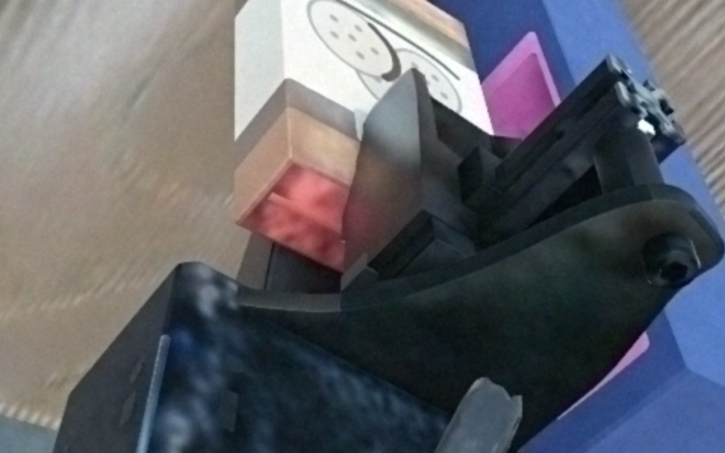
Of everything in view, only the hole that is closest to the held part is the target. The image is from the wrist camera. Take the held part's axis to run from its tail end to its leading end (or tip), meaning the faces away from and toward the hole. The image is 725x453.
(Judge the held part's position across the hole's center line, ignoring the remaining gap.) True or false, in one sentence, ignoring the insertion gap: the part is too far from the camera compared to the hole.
False, it is not too far from the camera.
